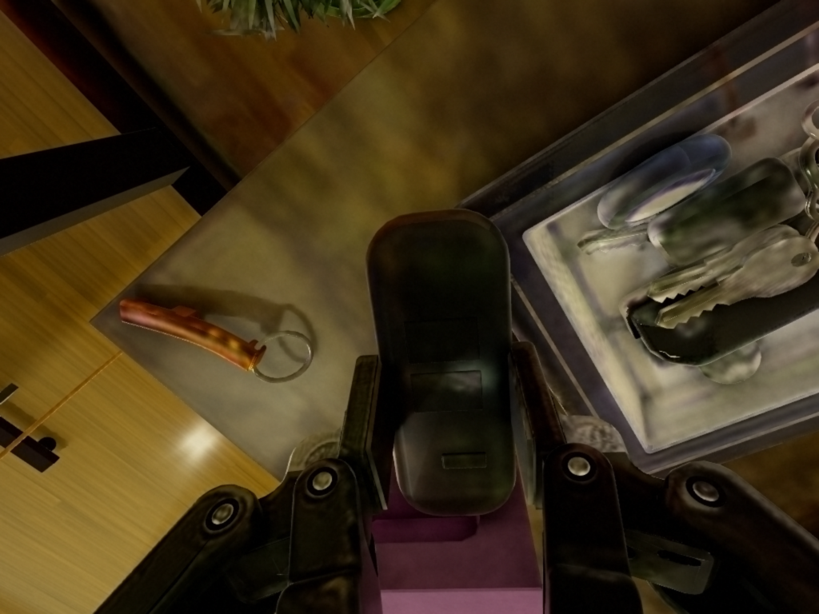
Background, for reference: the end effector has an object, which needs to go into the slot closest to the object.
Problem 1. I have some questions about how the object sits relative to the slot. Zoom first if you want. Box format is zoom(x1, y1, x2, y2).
zoom(150, 110, 650, 610)
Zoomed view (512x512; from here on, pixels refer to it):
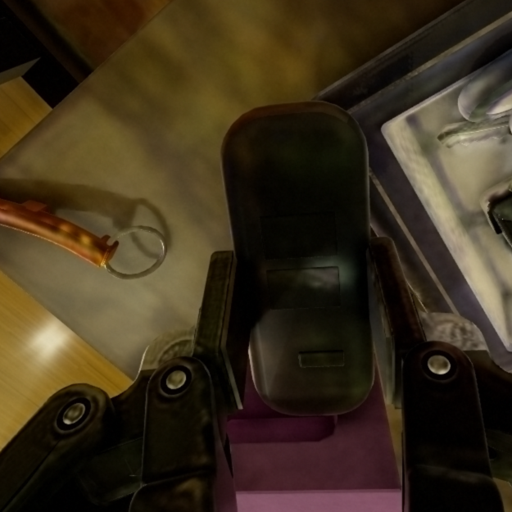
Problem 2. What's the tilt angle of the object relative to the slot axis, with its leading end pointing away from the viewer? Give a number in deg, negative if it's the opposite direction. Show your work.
If it were straight, the object would be seen about 38° from end-on
It's seen about 44° from end-on
Its back end leans 44 - 38 = 6° away from the viewer, so its leading end points toward the viewer
Answer: -6
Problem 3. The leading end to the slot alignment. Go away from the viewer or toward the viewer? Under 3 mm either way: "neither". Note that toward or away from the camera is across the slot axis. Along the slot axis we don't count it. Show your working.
Leading end at (315, 406), slot at (270, 415)
Gap along the axis ≈ 2.4 mm
Pushed straight in, it lands at (316, 411)
Its miss has a component of 3.5 px toward the viewer
Scale that way ≈ 2.79 px/mm
Offset = 3.5 / 2.79 = 1.3 mm
Answer: neither
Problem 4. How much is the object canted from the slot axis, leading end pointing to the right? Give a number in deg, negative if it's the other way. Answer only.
-1
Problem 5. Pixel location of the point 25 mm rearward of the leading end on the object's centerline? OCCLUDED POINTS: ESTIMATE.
(309, 340)
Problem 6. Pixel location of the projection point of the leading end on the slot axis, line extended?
(269, 410)
